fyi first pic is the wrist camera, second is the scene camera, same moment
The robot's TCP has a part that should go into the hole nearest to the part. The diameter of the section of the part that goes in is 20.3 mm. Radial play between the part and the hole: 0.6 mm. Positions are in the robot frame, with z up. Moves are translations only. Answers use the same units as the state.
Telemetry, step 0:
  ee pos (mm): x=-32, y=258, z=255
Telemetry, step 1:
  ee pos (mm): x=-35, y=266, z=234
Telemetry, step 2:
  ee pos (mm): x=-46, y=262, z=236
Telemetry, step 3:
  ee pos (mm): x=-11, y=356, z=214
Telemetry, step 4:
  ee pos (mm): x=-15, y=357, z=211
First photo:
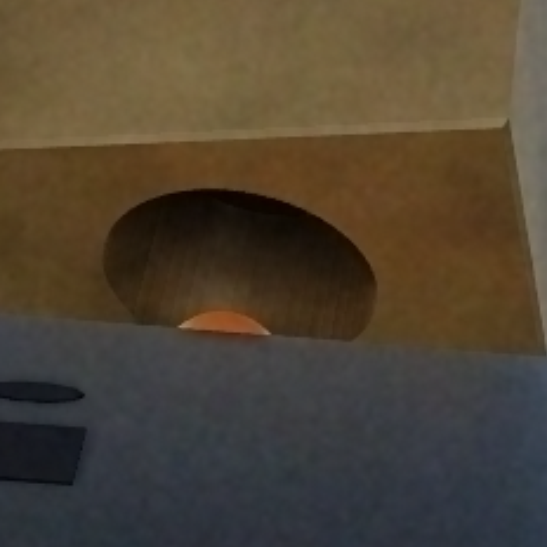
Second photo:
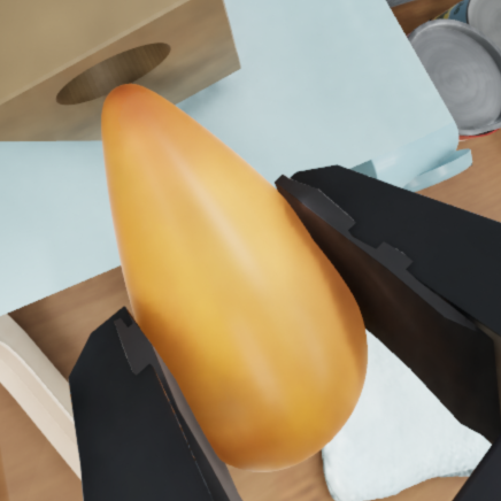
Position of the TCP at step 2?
x=-46, y=262, z=236
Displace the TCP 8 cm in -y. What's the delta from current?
x=0, y=-80, z=0
